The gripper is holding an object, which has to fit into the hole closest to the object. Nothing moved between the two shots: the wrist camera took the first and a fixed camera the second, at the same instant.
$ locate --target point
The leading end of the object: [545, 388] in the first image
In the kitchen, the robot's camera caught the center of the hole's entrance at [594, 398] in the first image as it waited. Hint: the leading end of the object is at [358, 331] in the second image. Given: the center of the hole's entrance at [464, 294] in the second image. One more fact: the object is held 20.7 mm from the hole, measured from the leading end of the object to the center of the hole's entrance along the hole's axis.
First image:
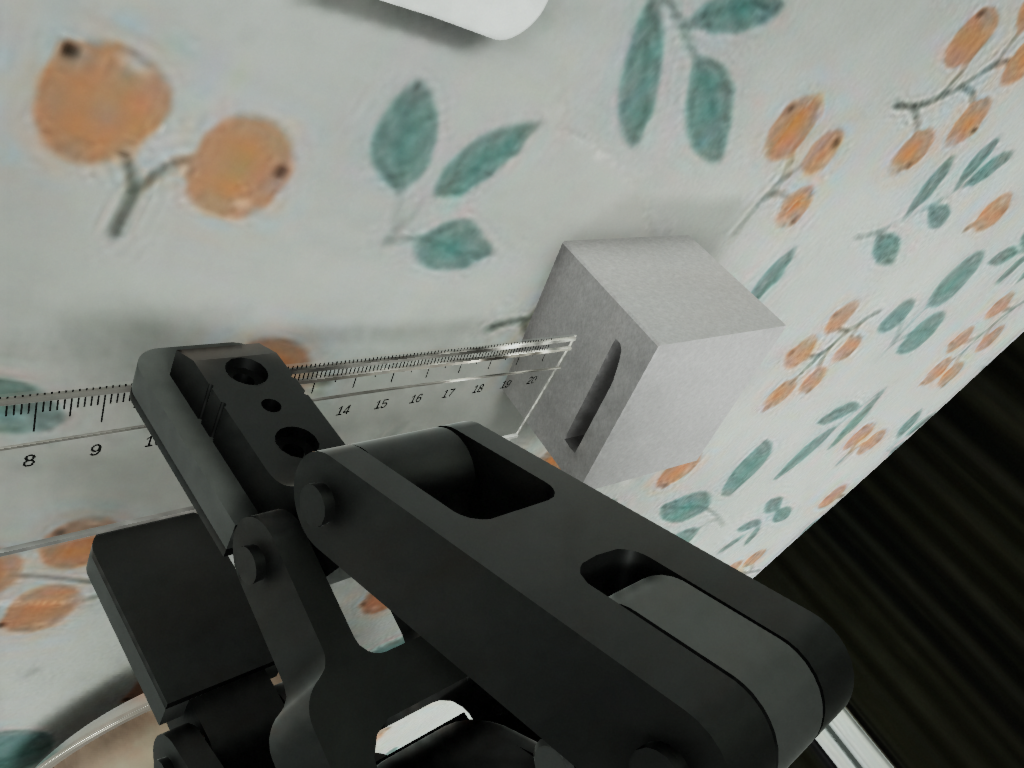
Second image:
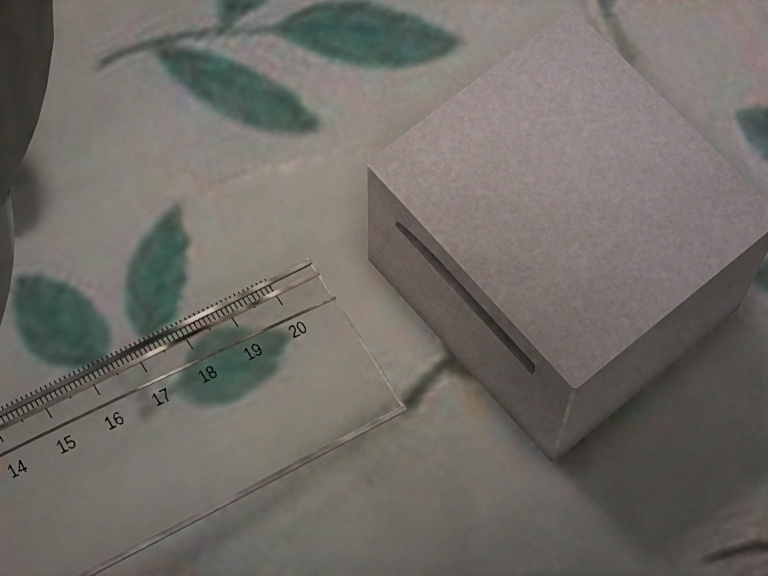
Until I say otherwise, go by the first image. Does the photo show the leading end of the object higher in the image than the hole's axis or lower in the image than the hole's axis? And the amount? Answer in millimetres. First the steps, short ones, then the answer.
Leading end at [545, 388], hole at [594, 398]
Gap along the axis ≈ 20.7 mm
Pushed straight in, it lands at [602, 378]
Its miss has a component of 18.6 px up in the image
Scale that way ≈ 3.43 px/mm
Offset = 18.6 / 3.43 = 5.4 mm
Final answer: higher, 5.4 mm

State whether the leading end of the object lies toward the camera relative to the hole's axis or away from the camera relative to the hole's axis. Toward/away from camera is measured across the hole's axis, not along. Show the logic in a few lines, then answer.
The first image: leading end at [545, 388], hole at [594, 398]
The second image: leading end at [358, 331], hole at [464, 294]
Let g be the gap along the axis, d the offset away from the first image's camera, and s the offset downward in the first image
s ≈ -5.4 mm
In the first image it looks 12.4 mm out along the axis: 0.76 g + 0.65 d + 0.01 s = 12.4
In the second image it looks -6.9 mm across the axis (down is positive): 0.91 d + 0.42 s = -6.9
Solving: g = 20.7 mm, d = -5.1 mm
Final answer: toward

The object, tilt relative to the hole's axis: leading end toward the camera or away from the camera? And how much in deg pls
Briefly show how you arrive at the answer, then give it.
If it were straight, the object would be seen about 53° from end-on
It's seen about 41° from end-on
Its back end leans 53 - 41 = 12° toward the camera, so its leading end points away from the camera
Final answer: away, 12 degrees
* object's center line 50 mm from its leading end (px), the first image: [404, 413]
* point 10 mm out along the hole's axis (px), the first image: [568, 404]
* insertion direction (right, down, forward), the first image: [0.81, -0.14, 0.57]
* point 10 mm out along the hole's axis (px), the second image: [425, 324]
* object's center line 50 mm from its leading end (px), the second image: [129, 448]
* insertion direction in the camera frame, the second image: [0.77, -0.59, 0.24]
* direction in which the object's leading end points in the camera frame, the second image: [0.85, -0.43, 0.32]
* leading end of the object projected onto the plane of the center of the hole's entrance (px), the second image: [439, 269]

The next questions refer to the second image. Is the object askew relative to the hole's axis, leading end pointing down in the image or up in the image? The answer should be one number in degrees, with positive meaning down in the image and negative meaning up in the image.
+10

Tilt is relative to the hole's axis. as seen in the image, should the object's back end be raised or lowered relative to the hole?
it should be lowered.
